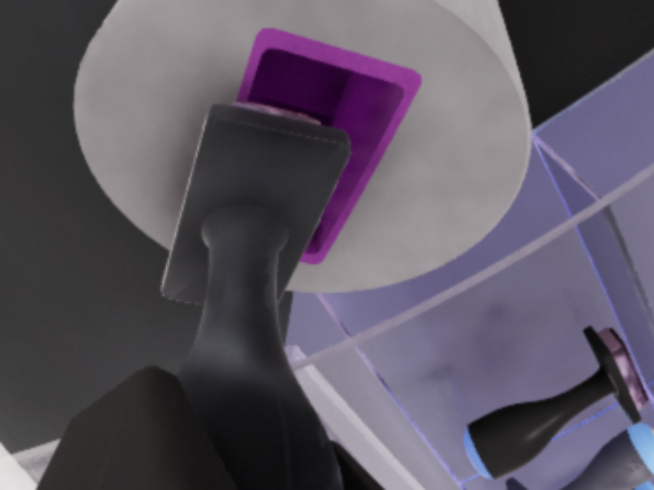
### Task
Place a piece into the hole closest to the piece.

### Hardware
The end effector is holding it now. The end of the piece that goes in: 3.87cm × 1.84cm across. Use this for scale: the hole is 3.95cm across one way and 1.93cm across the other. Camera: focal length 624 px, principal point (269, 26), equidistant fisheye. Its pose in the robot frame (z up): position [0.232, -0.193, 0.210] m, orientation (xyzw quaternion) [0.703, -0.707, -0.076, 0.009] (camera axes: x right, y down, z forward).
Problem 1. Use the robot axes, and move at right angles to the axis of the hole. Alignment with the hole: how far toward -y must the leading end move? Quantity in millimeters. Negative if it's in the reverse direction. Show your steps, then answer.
Move to the right ≈ 6.2 mm, along [-0.19, -0.98, -0.02]
Move further from the camera ≈ -4.6 mm, along [-0.88, 0.18, -0.44]
y: 6.2 × -0.98 + -4.6 × 0.18 = -6.9 mm
=> 6.9
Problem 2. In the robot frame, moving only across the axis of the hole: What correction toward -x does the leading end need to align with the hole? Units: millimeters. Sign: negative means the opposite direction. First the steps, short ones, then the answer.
Move to the right ≈ 6.2 mm, along [-0.19, -0.98, -0.02]
Move further from the camera ≈ -4.6 mm, along [-0.88, 0.18, -0.44]
x: 6.2 × -0.19 + -4.6 × -0.88 = 2.9 mm
=> -2.9
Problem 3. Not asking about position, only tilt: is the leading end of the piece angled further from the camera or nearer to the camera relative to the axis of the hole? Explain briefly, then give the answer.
If it were straight, the piece would be seen about 49° from end-on
It's seen about 45° from end-on
Its rear end leans 49 - 45 = 4° nearer to the camera, so its leading end points further from the camera
=> further
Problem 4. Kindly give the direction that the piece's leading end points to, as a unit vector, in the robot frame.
[0.38, 0.07, -0.92]
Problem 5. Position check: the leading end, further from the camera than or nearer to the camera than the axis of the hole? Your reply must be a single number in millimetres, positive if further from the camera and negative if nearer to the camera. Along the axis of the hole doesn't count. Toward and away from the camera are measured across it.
4.6
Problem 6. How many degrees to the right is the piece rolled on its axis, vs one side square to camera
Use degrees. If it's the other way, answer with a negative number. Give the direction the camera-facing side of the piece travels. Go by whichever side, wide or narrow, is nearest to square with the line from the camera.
12
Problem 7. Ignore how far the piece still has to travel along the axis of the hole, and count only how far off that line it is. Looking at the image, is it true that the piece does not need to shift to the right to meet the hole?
No
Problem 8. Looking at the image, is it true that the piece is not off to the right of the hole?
Yes
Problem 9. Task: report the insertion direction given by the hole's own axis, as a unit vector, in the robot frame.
[0.44, -0.07, -0.90]
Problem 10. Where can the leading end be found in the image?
(247, 192)
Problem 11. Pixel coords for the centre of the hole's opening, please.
(295, 167)
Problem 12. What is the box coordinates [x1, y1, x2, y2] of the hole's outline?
[207, 44, 408, 256]
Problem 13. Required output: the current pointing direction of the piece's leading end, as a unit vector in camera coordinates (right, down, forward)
[0.01, -0.49, 0.87]
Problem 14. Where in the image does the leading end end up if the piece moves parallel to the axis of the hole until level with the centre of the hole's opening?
(250, 180)
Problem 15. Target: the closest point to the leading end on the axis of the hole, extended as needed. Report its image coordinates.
(293, 180)
